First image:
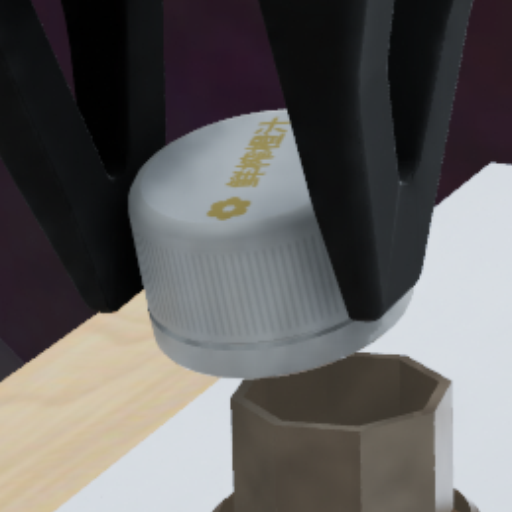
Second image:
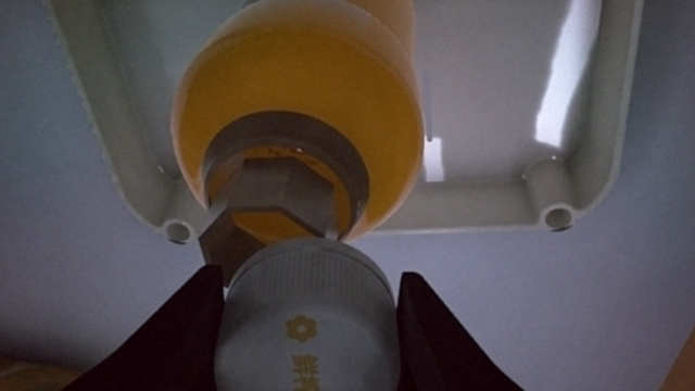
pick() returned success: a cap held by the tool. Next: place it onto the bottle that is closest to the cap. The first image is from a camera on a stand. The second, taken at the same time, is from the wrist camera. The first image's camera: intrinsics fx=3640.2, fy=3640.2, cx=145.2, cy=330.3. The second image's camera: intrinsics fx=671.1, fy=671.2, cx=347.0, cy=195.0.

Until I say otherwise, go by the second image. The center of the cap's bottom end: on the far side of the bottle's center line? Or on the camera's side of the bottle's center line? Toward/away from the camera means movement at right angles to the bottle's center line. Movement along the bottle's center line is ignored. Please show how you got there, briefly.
The second image: leading end at (310, 310), bottle at (265, 257)
The first image: leading end at (284, 309), bottle at (341, 389)
Let g be the gap along the axis, d the offset away from the second image's camera, and s the offset to the right in the second image
s ≈ 10.4 mm
In the second image it looks 7.2 mm out along the axis: 0.69 g + 0.73 d - 0.04 s = 7.2
In the first image it looks 9.5 mm out along the axis: 0.93 g + 0.31 d + 0.2 s = 9.5
Solving: g = 6.6 mm, d = 4.2 mm
Final answer: Far side

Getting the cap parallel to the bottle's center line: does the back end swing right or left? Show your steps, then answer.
Leading end at (310, 310)
10 mm back along its center line: (308, 343)
If it were straight, that would be at (303, 352)
The difference has a component of 3.3 px right
At about 5.81 px/mm, that's 3.3 / 5.81 = 0.6 mm
Its back end leans asin(0.6 / 10) = 3° that way, so its leading end points left
Final answer: Left

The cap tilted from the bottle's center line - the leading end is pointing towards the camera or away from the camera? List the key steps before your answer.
Leading end at (310, 310)
10 mm back along its center line: (308, 343)
If it were straight, that would be at (303, 352)
The difference has a component of 8.5 px towards the camera
At about 3.86 px/mm, that's 8.5 / 3.86 = 2.2 mm
Its back end leans asin(2.2 / 10) = 13° that way, so its leading end points away from the camera
Final answer: Away
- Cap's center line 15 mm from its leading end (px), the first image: (259, 198)
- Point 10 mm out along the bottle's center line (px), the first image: (339, 308)
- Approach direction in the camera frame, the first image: [0.04, 0.93, 0.35]
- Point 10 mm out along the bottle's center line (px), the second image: (254, 295)
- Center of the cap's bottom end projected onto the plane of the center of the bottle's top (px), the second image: (315, 285)
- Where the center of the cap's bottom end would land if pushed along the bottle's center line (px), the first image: (285, 361)
